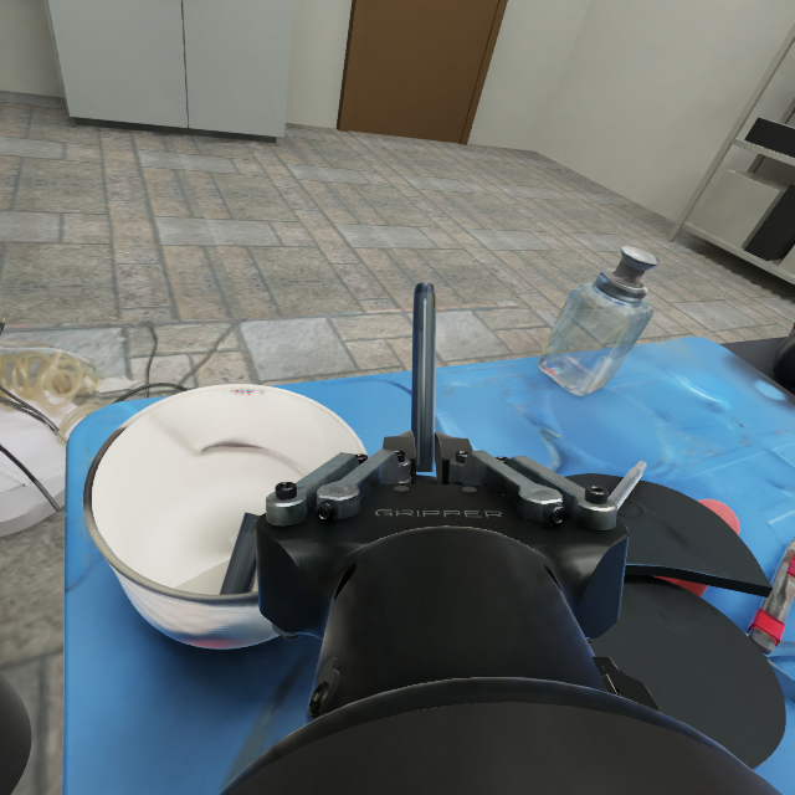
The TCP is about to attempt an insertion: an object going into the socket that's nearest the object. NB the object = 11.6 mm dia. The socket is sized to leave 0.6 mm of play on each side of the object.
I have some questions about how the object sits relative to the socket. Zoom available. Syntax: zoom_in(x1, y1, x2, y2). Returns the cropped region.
zoom_in(350, 380, 500, 530)
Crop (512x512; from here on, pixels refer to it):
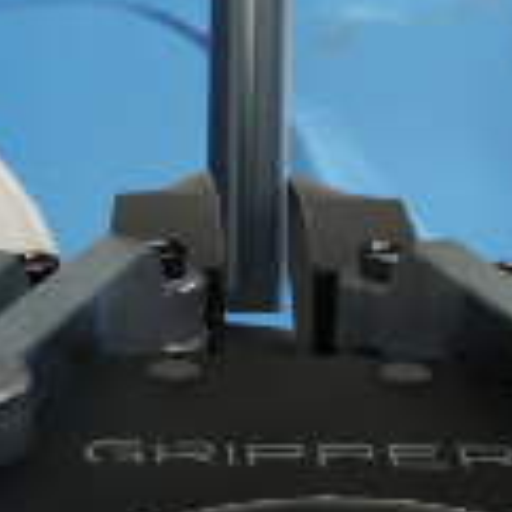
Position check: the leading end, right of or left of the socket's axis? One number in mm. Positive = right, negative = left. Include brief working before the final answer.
Leading end at [246, 311], socket at [292, 358]
Gap along the axis ≈ 3.7 mm
Pushed straight in, it lands at [242, 335]
Its miss has a component of 52.4 px left
Scale that way ≈ 7.3 px/mm
Offset = 52.4 / 7.3 = 7.2 mm
Final answer: -7.2
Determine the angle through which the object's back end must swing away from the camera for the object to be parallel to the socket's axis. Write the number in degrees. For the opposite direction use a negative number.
-18
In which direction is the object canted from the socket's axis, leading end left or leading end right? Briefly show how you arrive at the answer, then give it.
Leading end at [246, 311]
30 mm back along its center line: [248, 95]
If it were straight, that would be at [277, 103]
The difference has a component of 31.0 px left
At about 7.28 px/mm, that's 31.0 / 7.28 = 4.3 mm
Its back end leans asin(4.3 / 30) = 8° that way, so its leading end points right
Final answer: right
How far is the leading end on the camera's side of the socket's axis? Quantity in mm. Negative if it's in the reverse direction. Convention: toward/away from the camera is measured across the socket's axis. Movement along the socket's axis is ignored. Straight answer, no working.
-5.1
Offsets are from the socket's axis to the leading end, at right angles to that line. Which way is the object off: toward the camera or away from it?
Away from the camera, 5.1 mm.
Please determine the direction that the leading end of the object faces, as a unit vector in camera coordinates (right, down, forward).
[-0.02, 0.99, -0.10]
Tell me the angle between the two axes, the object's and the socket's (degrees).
19 deg
